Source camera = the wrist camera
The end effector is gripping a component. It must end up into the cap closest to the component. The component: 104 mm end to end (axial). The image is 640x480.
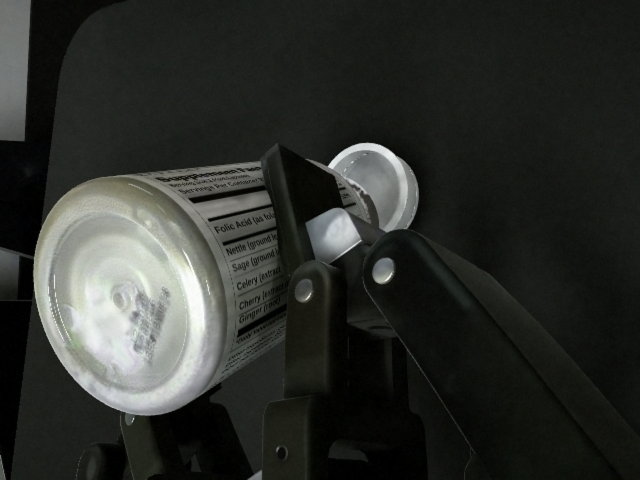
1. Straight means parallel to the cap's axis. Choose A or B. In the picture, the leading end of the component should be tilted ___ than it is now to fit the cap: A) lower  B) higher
A
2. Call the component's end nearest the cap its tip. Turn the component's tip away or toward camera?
toward
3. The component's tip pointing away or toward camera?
away
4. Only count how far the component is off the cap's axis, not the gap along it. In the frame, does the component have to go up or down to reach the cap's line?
It has to go up in the frame.
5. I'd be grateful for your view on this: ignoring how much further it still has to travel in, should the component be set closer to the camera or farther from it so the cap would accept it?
farther
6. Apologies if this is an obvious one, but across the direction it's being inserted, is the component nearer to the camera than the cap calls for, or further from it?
nearer
